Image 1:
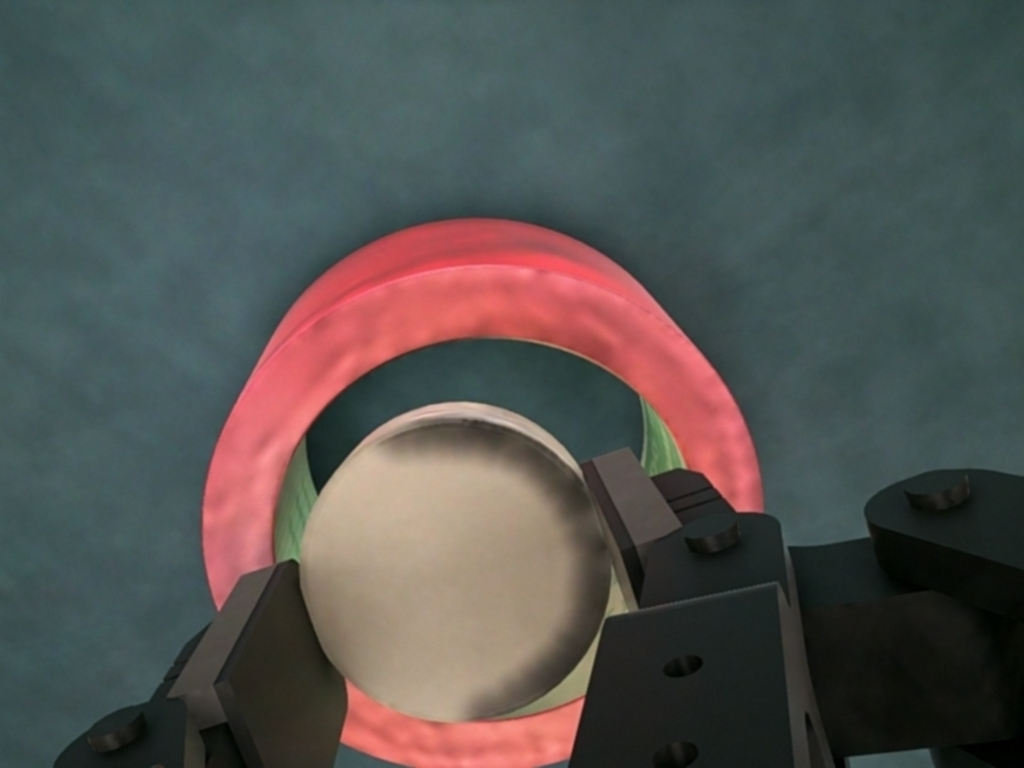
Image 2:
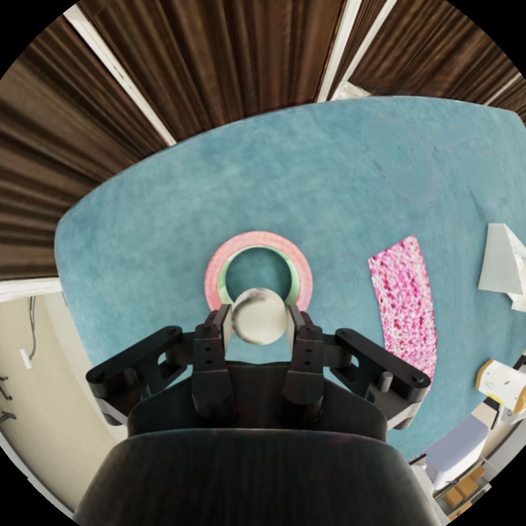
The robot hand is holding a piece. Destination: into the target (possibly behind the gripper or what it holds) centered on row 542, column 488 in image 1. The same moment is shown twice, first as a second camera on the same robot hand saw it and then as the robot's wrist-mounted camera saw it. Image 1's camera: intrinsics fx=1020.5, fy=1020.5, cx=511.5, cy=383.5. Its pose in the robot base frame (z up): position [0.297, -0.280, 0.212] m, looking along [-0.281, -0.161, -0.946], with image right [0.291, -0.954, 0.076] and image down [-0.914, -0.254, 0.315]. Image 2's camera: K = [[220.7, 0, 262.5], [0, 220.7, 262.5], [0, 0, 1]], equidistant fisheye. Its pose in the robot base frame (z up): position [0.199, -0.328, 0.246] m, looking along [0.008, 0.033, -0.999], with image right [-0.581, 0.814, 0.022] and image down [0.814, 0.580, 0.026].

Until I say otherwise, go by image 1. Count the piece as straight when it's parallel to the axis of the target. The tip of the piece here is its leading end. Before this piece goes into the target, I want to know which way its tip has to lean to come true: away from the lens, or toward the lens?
Toward the lens
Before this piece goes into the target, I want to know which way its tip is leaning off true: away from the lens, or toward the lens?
Away from the lens
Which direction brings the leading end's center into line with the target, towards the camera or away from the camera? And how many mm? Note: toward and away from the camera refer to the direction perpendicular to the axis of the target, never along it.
15.5 mm away
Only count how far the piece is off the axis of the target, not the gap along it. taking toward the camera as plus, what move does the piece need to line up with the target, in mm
-15.5 mm
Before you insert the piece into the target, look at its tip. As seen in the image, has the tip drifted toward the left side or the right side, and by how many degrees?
The right side, 2.6 degrees
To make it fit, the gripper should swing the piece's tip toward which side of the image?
Left
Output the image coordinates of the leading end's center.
x=460, y=538
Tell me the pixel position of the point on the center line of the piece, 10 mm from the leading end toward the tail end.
x=458, y=557
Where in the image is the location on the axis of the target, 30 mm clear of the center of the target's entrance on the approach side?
x=499, y=635
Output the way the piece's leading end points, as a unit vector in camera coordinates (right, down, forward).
[-0.01, -0.10, 0.99]
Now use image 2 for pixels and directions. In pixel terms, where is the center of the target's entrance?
x=258, y=286
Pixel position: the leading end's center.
x=259, y=311
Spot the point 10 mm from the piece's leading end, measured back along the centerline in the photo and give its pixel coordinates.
x=259, y=317
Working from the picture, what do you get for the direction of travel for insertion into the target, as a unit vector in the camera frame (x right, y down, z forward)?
[-0.02, -0.03, 1.00]
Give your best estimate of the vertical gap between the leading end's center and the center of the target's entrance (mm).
27.9
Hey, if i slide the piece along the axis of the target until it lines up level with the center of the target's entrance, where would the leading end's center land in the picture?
x=259, y=303
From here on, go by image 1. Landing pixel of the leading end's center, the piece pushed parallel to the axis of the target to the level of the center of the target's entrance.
x=456, y=464
